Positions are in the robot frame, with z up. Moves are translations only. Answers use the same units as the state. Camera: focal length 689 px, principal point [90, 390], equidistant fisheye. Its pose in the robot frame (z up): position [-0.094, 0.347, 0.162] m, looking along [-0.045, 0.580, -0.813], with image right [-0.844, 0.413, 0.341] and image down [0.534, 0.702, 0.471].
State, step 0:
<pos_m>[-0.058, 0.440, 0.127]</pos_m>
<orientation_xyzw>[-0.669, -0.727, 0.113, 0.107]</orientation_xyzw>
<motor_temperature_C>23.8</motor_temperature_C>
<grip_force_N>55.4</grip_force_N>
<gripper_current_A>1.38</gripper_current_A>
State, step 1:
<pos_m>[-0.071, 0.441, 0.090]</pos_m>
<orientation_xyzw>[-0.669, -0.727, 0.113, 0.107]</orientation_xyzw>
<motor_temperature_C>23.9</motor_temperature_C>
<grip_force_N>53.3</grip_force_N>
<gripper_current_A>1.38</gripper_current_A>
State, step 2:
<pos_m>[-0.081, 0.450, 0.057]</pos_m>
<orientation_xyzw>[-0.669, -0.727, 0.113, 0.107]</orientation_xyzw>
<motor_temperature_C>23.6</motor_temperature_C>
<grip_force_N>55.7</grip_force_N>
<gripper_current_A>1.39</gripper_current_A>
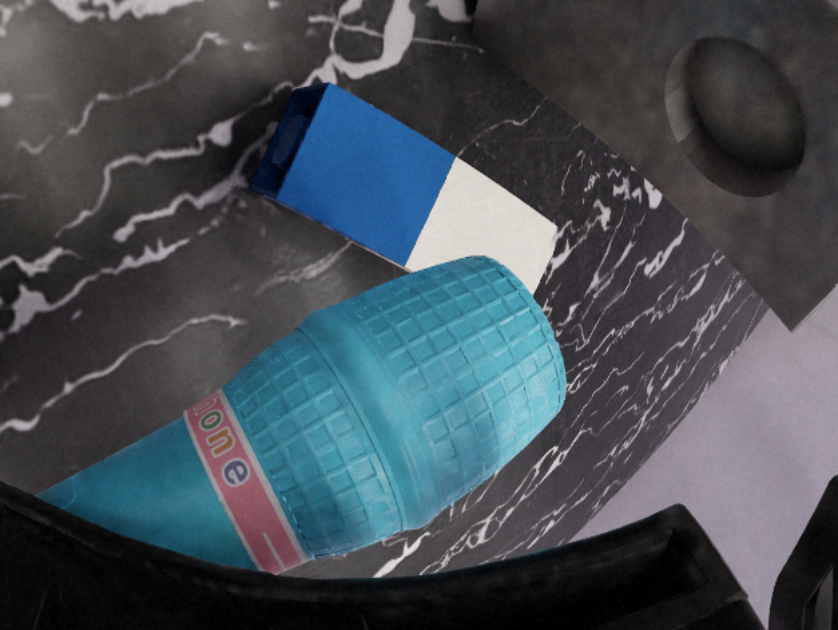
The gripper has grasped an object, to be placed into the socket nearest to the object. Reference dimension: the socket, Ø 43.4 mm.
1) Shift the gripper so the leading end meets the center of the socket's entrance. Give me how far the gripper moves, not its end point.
[-0.093, -0.014, 0.007]
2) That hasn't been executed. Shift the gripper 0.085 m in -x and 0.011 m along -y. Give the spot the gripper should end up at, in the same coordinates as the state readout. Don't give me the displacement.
[-0.166, 0.439, 0.057]
